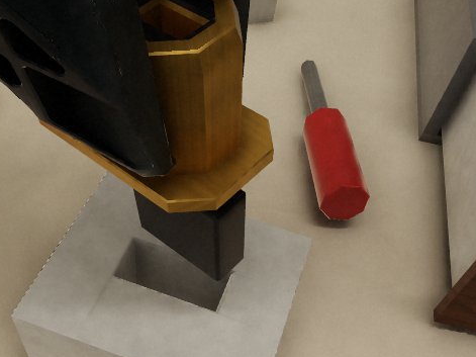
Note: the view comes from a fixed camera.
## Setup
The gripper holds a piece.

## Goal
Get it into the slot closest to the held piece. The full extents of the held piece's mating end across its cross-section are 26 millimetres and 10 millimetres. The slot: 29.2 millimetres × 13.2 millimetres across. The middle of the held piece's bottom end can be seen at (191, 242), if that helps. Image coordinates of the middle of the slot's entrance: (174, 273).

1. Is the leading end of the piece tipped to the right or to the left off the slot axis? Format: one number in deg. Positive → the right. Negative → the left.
+7

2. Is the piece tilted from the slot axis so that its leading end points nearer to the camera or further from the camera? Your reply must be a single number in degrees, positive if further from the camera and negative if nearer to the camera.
+1

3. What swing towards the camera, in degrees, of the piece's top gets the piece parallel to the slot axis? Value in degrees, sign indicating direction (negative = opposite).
-1

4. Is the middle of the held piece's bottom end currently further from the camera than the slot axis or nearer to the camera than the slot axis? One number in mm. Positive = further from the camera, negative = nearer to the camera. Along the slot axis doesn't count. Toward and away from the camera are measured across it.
-4

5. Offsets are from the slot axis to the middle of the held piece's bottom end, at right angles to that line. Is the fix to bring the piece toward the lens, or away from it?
Away from the lens, 4 mm.

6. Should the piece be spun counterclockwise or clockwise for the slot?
Counterclockwise

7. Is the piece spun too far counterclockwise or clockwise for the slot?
Clockwise

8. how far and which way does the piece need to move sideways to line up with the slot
4 mm left

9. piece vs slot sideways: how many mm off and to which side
4 mm, right

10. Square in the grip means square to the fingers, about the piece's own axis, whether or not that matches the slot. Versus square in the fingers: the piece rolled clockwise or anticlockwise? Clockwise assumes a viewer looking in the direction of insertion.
clockwise
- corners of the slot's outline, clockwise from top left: (133, 237), (233, 271), (217, 312), (112, 275)
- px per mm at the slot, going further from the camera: 3.0
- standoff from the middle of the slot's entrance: 19 mm
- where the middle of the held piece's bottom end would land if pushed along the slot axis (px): (187, 285)
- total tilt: 7°
